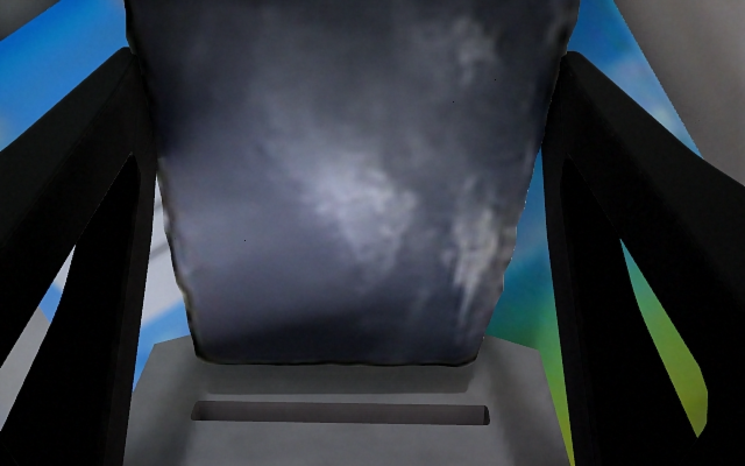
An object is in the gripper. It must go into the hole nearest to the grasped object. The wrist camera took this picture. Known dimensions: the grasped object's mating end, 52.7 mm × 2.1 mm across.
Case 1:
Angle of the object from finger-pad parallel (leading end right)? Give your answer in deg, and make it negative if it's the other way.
-0.5

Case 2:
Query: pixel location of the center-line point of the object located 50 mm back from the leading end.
[340, 162]

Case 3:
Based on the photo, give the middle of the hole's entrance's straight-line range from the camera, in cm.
17.6 cm

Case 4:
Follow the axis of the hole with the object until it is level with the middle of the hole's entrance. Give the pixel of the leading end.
[339, 414]

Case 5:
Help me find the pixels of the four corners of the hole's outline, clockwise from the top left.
[195, 400], [487, 405], [491, 425], [189, 420]

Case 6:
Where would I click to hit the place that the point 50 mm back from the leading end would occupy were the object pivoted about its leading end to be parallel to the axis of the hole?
[336, 105]

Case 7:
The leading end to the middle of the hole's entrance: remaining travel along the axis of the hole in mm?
11.4 mm

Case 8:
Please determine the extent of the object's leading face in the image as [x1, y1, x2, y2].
[203, 359, 473, 368]

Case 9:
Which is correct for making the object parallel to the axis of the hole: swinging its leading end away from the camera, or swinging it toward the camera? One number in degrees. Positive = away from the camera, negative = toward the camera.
-20.8

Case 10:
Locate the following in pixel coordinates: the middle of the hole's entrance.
[340, 412]

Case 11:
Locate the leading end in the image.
[338, 364]

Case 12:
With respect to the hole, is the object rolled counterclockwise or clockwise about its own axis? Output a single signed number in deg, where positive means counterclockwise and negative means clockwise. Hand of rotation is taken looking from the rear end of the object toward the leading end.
2.9

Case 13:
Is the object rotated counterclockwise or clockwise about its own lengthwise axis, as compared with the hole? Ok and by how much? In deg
counterclockwise, 2.9°

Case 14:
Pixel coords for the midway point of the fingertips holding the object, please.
[351, 84]

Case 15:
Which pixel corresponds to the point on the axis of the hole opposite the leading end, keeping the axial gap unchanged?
[340, 362]

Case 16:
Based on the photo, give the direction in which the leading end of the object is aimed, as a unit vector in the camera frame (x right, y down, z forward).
[-0.03, 0.69, 0.72]

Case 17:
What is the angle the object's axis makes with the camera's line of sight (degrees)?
35.6°
